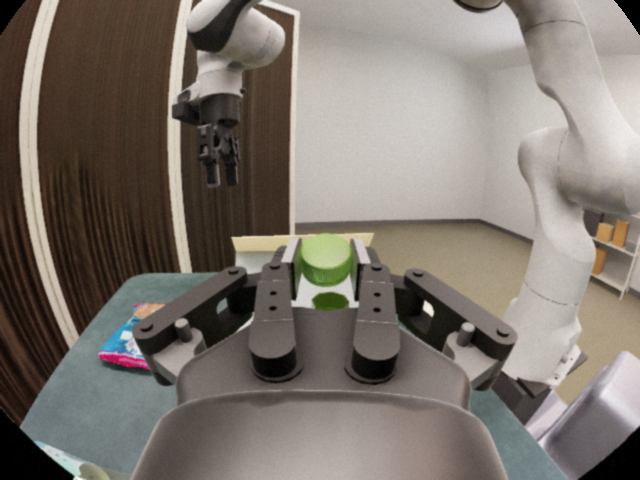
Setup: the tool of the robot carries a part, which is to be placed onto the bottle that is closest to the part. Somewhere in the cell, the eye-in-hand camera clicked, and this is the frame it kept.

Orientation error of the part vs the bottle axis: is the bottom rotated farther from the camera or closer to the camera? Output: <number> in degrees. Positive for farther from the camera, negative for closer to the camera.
25.0

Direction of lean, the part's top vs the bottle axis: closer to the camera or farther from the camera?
closer
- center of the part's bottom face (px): (325, 267)
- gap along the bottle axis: 23.8 mm
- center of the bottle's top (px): (330, 300)
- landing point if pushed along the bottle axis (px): (324, 300)

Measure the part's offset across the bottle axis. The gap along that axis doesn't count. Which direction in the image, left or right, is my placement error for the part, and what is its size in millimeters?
Left, 3.8 mm

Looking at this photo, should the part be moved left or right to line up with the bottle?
It should be moved right.
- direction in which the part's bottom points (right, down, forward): [0.01, 0.73, 0.68]
